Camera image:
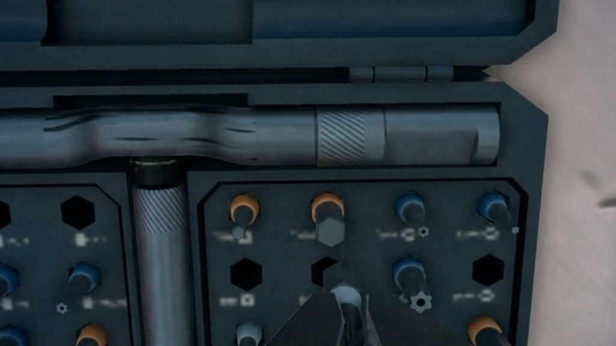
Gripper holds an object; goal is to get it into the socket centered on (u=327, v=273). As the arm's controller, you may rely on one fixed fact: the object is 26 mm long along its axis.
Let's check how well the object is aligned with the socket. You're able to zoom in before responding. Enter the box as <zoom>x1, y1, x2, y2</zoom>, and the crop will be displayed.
<zoom>220, 126, 440, 346</zoom>
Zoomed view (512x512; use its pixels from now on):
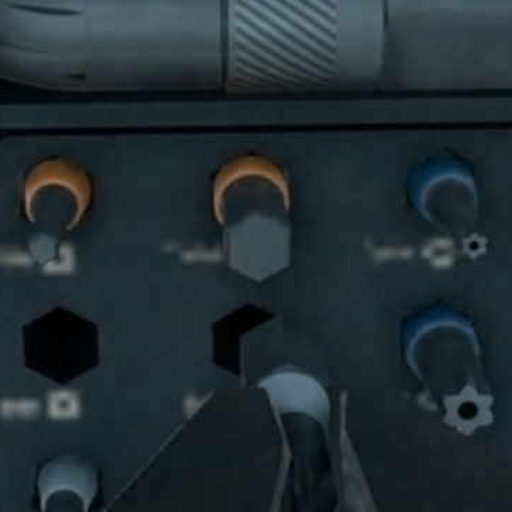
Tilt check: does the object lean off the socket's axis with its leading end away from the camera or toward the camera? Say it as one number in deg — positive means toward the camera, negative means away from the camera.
1
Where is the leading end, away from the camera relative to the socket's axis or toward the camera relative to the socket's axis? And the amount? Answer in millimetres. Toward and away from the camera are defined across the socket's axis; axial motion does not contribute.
Toward, 7.5 mm
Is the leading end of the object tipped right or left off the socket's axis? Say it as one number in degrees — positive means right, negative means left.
0
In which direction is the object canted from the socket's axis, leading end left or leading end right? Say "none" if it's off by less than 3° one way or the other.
none
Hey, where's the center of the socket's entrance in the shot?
[250, 342]
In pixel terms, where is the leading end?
[279, 353]
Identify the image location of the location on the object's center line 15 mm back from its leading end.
[294, 444]
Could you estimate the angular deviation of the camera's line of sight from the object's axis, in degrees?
26°
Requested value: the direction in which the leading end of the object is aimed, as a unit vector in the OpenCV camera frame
[-0.02, -0.27, 0.96]
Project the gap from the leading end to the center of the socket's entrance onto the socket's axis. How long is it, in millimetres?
19.2 mm
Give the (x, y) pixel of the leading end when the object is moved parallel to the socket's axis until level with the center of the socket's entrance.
[265, 266]
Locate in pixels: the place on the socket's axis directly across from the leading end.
[262, 439]
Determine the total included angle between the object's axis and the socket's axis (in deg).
1°
